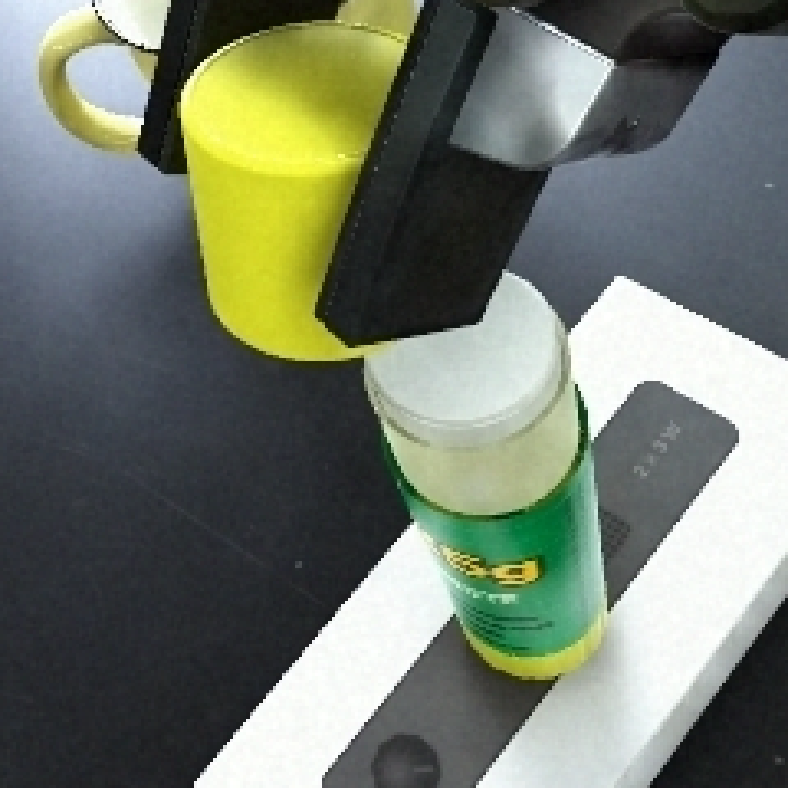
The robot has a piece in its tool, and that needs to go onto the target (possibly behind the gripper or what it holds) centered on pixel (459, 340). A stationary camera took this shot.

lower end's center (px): (323, 276)
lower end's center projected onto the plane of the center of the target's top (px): (339, 312)
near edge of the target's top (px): (491, 422)
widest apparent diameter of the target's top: 198 px
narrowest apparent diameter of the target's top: 164 px
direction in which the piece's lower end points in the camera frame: [0.12, 0.71, 0.69]
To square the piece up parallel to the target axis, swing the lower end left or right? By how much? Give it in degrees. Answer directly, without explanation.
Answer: right, 13°
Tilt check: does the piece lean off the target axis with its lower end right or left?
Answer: left
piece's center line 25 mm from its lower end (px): (312, 116)
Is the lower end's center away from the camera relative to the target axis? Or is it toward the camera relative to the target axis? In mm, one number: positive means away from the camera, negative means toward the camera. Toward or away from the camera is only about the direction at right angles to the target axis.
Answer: 10.4
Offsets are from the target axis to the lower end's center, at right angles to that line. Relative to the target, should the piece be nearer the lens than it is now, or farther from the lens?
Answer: Nearer
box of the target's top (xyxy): [364, 262, 558, 426]
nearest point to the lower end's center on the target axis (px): (449, 303)
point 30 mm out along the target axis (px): (420, 199)
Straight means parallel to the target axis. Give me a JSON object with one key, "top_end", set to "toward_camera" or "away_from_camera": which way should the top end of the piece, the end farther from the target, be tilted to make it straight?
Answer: {"top_end": "toward_camera"}
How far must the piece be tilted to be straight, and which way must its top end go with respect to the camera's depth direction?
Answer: 9 degrees, top end toward the camera
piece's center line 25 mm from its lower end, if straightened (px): (271, 152)
